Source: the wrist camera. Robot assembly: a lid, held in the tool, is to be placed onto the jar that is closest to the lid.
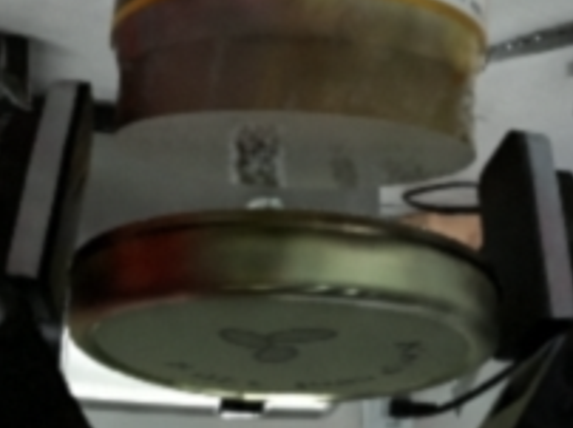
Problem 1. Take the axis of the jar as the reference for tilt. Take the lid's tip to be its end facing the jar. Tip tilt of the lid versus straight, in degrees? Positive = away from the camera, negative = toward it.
+17°

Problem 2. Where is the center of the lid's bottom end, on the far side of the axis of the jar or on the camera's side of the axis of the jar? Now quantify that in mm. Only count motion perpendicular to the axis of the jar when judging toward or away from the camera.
Can't tell exactly from this view: probably between 12 mm to the camera's side and 0 mm. I'd look again from closer, or from another side.

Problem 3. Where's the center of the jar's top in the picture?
[293, 157]

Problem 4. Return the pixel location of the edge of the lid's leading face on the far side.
[282, 354]

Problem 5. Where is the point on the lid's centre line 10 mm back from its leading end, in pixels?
[282, 352]

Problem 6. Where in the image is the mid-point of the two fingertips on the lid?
[300, 95]

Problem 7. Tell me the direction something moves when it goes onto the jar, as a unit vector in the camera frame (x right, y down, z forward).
[0.04, -0.93, 0.36]

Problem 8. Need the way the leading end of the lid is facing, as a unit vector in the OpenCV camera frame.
[0.02, -0.79, 0.62]

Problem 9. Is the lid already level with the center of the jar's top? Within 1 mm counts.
No

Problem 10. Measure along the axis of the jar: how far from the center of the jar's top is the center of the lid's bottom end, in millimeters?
26 mm

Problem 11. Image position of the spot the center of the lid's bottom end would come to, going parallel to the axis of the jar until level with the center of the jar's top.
[290, 152]
